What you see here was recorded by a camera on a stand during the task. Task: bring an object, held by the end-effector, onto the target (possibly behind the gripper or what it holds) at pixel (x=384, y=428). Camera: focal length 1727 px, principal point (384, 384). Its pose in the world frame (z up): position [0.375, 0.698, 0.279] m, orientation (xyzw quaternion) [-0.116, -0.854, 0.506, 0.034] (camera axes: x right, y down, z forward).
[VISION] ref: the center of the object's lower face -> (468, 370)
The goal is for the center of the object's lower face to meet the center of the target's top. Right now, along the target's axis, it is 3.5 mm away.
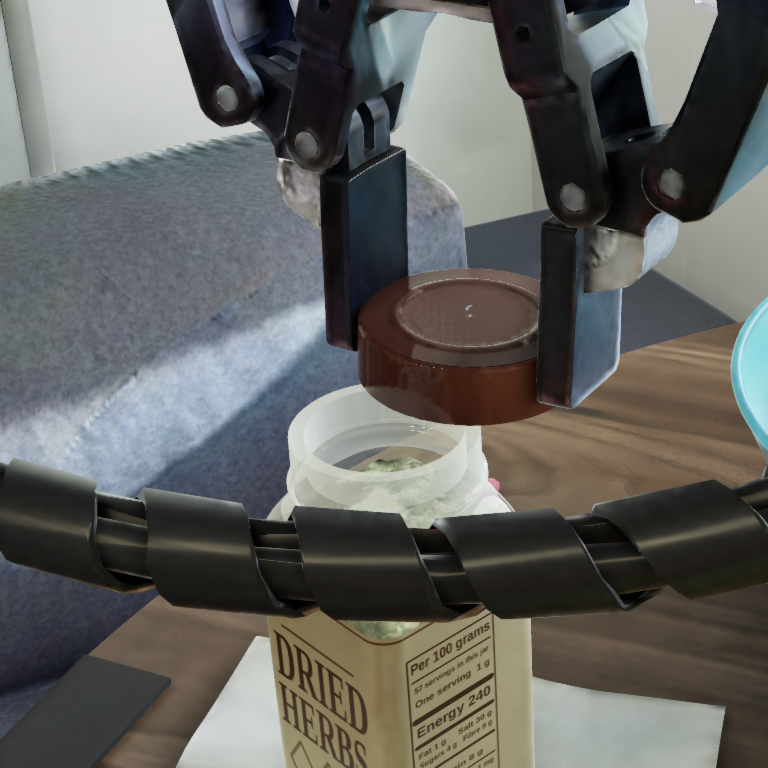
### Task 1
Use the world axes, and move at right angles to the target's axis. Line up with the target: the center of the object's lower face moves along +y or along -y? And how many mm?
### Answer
+y, 11.1 mm
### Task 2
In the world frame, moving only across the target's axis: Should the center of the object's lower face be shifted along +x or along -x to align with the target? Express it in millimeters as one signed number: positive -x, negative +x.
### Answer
-20.3
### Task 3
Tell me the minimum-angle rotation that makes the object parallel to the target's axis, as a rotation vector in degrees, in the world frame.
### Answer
[1, 3, 0]
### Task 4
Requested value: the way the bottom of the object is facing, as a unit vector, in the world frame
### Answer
[0.05, -0.02, -1.00]
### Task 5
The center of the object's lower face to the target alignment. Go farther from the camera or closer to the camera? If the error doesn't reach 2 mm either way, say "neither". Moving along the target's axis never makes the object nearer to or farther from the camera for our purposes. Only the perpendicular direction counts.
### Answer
Closer
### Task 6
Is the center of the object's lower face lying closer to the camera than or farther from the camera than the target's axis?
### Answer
Farther
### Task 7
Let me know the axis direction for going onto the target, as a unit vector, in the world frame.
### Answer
[0.00, 0.00, -1.00]
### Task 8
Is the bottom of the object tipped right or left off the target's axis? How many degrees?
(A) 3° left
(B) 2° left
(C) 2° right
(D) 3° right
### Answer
A
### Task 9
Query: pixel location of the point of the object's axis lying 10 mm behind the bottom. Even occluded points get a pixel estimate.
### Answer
(469, 325)
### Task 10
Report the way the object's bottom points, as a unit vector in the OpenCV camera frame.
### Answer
[0.00, 0.87, 0.49]
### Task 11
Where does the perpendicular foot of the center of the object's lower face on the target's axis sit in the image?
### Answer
(383, 413)
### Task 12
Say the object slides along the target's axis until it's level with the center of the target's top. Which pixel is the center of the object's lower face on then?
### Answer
(469, 385)
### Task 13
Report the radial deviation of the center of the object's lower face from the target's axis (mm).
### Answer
23.1 mm
